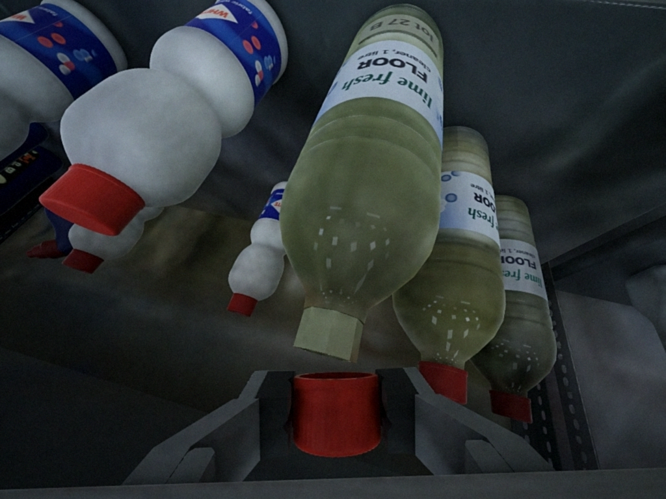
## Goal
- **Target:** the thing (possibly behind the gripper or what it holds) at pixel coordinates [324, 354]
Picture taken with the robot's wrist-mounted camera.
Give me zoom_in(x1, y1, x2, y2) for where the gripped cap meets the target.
zoom_in(280, 310, 430, 460)
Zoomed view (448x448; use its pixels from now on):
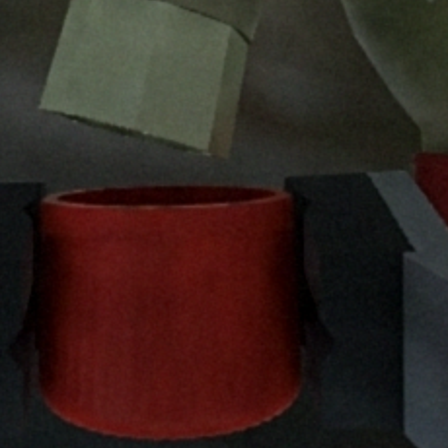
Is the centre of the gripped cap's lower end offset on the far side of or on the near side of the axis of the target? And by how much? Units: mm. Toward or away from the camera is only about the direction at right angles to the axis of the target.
Can't tell exactly from this view: probably between 9.0 mm to the near side and 9.0 mm to the far side. I'd look again from closer, or from another side.
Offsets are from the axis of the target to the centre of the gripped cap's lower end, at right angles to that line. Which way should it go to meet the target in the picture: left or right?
Left
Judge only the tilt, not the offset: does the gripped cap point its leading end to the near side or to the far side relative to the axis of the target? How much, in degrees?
3° to the near side
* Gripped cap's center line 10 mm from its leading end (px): (168, 292)
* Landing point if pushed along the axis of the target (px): (176, 145)
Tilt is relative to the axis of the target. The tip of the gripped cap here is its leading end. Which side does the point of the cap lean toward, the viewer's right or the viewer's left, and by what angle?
The viewer's left, 15°
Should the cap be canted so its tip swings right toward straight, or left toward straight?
Right
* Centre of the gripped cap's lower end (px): (166, 194)
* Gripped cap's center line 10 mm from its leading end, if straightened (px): (146, 290)
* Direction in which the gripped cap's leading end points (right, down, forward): [-0.02, -0.91, 0.42]
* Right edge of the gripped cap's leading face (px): (291, 191)
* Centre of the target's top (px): (131, 134)
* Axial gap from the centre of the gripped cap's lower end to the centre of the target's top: 5.6 mm
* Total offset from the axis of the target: 6.4 mm
